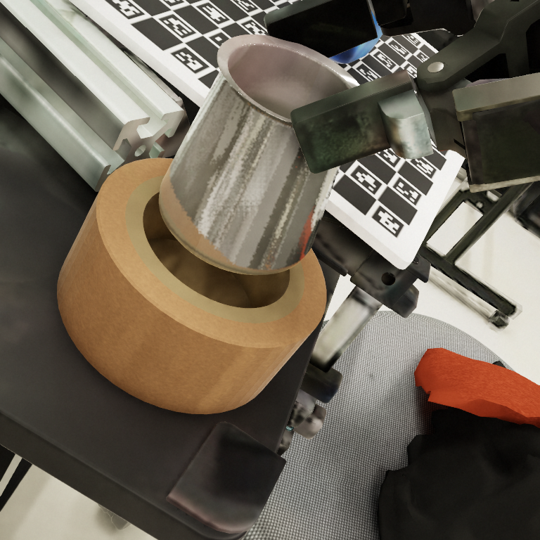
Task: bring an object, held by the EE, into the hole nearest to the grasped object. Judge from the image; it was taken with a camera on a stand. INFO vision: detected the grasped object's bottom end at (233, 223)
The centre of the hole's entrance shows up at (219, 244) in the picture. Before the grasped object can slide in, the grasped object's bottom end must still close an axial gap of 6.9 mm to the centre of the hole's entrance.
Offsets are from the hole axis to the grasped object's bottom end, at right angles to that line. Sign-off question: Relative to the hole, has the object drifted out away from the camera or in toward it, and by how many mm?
Out away from the camera, 7 mm
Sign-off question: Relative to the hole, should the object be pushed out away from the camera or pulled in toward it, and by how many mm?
In toward the camera, 7 mm
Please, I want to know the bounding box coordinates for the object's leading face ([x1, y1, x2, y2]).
[162, 176, 301, 277]
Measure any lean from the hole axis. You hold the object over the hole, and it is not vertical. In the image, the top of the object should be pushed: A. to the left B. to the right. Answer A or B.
B
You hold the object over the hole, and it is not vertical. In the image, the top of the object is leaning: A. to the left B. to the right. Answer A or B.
A
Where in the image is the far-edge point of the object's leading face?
(256, 187)
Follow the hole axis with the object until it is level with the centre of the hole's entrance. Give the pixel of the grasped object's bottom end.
(225, 235)
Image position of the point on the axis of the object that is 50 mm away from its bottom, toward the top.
(276, 121)
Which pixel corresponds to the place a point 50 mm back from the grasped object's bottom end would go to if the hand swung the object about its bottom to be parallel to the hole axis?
(297, 126)
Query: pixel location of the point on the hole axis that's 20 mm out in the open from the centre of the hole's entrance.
(243, 208)
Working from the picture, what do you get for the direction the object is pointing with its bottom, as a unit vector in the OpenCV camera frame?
[-0.34, 0.68, 0.65]
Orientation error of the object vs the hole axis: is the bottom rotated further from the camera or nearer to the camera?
Further
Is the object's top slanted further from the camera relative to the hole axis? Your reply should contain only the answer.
No
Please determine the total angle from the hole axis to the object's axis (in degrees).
10°
